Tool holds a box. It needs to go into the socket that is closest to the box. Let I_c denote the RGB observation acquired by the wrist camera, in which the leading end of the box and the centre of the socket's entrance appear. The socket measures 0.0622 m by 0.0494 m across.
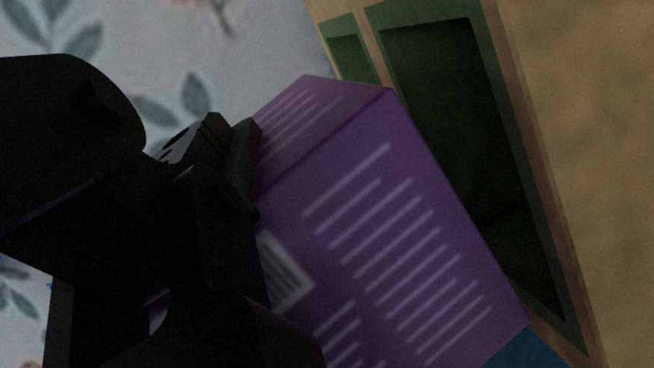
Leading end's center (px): [412, 187]
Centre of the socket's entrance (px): [462, 161]
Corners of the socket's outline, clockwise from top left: [377, 30], [468, 16], [567, 324], [458, 236]
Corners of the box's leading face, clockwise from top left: [305, 71], [392, 84], [534, 321], [422, 241]
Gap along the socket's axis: 11.8 mm
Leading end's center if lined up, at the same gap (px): [415, 186]
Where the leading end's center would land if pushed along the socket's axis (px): [457, 164]

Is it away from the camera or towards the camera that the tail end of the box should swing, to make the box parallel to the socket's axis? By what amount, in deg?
2° away

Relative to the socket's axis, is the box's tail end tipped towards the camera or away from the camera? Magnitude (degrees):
2° towards

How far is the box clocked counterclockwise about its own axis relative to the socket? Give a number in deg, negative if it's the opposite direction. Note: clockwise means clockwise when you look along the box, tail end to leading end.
-4

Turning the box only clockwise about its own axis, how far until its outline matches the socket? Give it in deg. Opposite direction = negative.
-4

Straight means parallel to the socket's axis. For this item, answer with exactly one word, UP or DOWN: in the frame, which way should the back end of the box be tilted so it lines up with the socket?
UP

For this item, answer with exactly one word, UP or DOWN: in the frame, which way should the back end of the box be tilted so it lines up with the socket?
UP

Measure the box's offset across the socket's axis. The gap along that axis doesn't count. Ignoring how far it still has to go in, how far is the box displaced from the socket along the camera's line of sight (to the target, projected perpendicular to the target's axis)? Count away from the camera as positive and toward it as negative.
+4.2 mm

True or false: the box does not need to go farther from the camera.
True
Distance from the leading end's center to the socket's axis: 4.2 mm
